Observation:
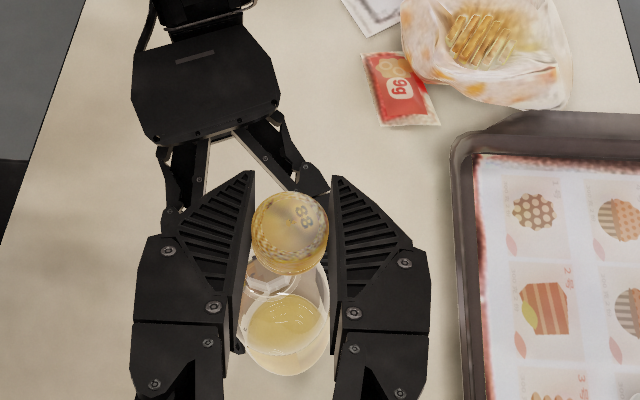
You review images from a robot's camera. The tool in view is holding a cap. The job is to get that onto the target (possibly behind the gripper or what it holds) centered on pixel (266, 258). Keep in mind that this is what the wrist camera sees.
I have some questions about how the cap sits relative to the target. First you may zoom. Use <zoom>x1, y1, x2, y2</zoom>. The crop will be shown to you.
<zoom>170, 160, 350, 340</zoom>
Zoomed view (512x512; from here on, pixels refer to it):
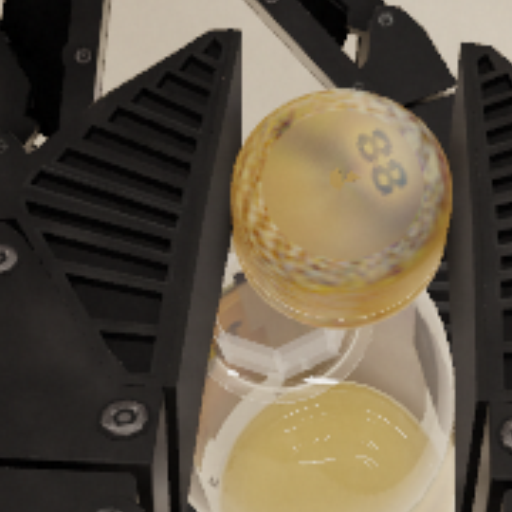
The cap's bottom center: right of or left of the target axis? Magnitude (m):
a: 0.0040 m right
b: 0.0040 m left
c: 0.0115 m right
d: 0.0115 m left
c
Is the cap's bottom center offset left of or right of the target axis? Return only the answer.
right
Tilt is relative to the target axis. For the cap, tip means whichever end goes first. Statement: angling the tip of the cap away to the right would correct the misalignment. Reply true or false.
true
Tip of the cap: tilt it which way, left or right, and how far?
5° to the right
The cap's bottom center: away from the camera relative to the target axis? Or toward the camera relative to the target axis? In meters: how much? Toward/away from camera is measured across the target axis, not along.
0.0033 m toward
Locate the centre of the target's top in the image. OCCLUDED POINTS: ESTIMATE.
(273, 281)
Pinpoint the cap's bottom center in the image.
(339, 228)
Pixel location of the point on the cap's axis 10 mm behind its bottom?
(341, 202)
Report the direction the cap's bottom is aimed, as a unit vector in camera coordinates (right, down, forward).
[-0.08, 0.43, 0.90]
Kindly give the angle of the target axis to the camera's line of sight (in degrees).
20
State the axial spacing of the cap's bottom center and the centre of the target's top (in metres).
0.0237
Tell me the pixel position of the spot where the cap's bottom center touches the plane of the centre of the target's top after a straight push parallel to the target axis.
(348, 282)
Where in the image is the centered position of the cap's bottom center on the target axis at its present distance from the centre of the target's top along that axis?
(257, 226)
